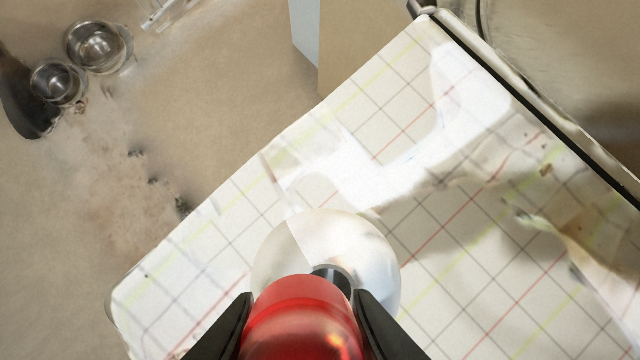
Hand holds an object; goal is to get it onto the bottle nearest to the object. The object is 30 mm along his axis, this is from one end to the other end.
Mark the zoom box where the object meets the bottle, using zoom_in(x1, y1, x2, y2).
zoom_in(220, 170, 410, 360)
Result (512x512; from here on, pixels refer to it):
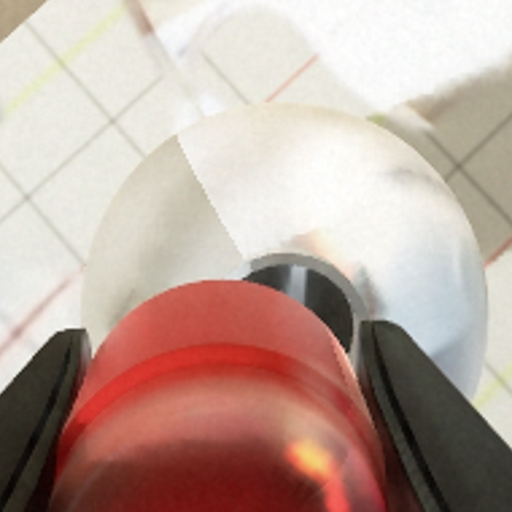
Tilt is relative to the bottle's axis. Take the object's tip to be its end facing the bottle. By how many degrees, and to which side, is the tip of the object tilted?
3° to the left
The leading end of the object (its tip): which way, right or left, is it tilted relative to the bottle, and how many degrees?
Left, 3°
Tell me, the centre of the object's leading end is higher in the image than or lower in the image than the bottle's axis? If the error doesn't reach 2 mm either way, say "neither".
Lower
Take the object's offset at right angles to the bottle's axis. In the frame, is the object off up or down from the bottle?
down
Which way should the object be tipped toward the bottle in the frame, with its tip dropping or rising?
dropping
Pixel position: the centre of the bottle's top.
[285, 341]
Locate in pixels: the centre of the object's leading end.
[220, 414]
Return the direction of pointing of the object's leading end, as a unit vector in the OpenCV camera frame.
[-0.05, 0.02, 1.00]
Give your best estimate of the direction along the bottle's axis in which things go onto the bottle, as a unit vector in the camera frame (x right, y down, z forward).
[0.01, 0.18, 0.98]
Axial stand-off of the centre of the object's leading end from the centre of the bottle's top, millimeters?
Can't tell exactly from nearly end-on: about 15 to 28 mm. A look from the side would help.
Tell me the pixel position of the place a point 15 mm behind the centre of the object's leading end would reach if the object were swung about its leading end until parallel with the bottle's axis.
[209, 453]
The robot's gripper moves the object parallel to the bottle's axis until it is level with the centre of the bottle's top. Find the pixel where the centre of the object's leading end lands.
[232, 370]
